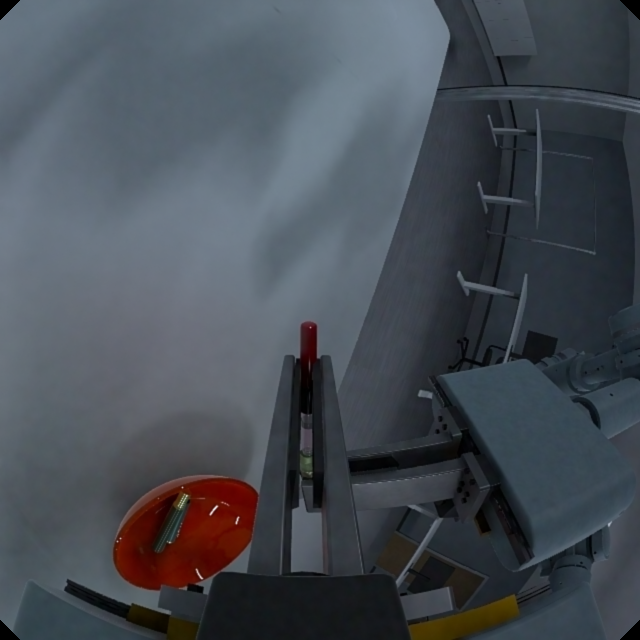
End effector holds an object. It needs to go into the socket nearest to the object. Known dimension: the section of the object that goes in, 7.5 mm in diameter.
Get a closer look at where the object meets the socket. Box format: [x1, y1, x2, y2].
[270, 390, 370, 490]
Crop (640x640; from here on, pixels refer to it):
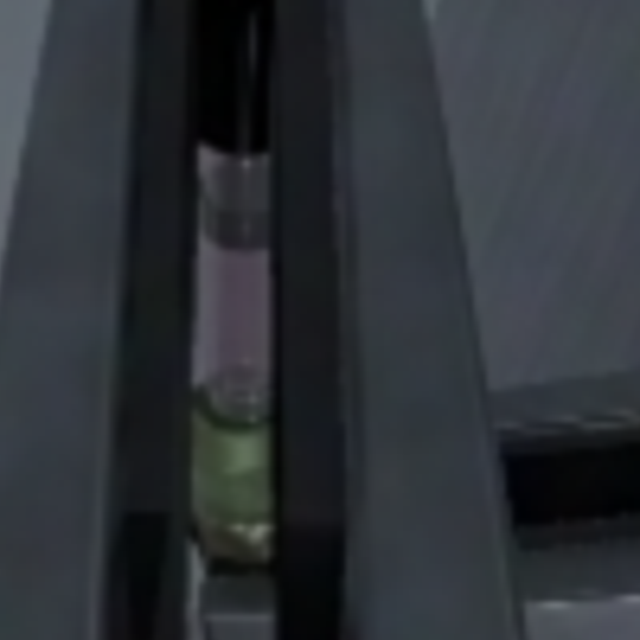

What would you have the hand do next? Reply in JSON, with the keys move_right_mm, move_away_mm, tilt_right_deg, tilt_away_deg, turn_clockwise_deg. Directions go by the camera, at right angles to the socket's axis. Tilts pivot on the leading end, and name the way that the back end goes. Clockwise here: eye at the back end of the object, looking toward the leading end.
{"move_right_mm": -0.6, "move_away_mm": 2.3, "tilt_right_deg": -5, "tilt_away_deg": 2, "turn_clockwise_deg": 0}

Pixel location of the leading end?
[244, 395]

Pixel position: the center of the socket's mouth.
[237, 399]

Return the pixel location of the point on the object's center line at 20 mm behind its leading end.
[244, 218]

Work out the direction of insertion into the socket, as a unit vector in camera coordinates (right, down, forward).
[0.07, 0.92, 0.39]

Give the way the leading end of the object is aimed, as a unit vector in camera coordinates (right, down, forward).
[-0.02, 0.91, 0.41]

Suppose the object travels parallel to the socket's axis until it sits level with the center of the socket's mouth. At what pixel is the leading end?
[247, 418]

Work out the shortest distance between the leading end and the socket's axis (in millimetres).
2.3
